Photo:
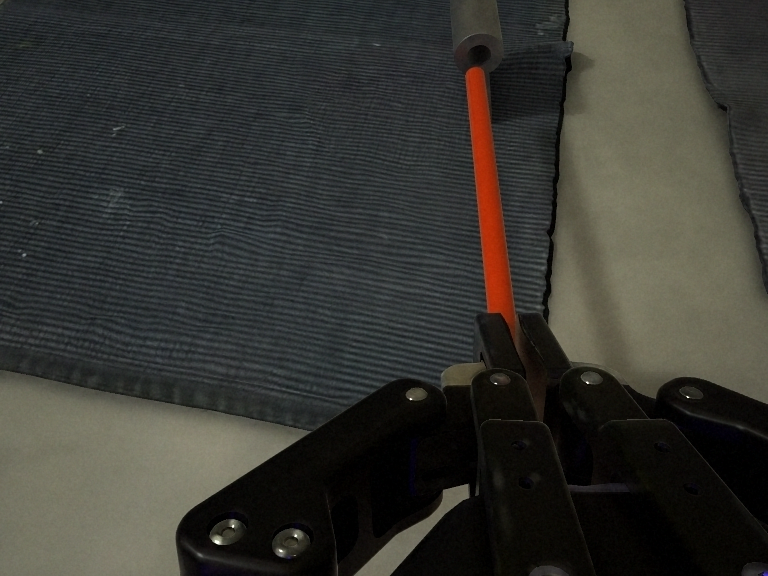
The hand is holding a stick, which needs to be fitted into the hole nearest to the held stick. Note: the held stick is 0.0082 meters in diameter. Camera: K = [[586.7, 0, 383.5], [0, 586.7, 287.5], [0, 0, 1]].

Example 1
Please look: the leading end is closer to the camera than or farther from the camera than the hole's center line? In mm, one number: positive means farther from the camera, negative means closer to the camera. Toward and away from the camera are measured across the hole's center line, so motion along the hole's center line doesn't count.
1

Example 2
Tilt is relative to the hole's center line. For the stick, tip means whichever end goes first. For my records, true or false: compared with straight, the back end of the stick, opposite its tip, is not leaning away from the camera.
True

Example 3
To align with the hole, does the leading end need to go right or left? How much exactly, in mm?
3 mm right

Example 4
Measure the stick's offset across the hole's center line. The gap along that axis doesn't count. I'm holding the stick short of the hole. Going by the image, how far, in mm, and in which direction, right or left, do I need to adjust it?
3 mm, right
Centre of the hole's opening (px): (478, 55)
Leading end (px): (474, 74)
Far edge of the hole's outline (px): (480, 65)
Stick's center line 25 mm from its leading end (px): (479, 112)
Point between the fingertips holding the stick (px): (505, 340)
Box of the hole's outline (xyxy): [466, 45, 490, 65]
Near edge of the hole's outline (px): (477, 45)
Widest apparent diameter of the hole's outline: 25 px
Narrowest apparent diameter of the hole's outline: 20 px
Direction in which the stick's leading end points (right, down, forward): [0.02, -0.81, 0.59]
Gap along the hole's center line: 12 mm
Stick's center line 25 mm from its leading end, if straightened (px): (479, 114)
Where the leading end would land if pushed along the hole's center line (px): (473, 57)
